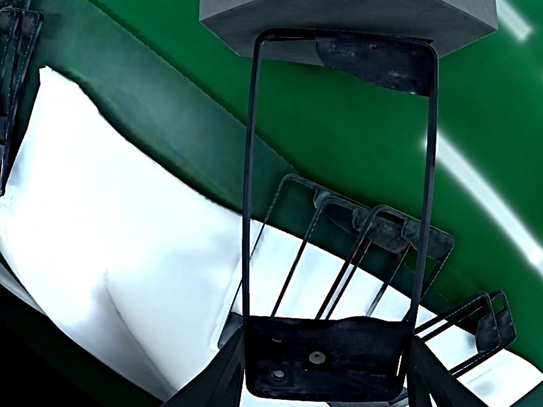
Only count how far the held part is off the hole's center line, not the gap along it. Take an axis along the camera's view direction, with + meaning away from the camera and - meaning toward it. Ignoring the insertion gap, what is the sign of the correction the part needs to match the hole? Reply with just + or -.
+

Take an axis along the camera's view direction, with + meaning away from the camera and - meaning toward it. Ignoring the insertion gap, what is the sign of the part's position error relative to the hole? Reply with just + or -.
-

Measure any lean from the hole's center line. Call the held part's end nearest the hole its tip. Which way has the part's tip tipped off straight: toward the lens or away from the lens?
Away from the lens, by 9.0°.

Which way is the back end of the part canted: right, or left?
It's canted left.
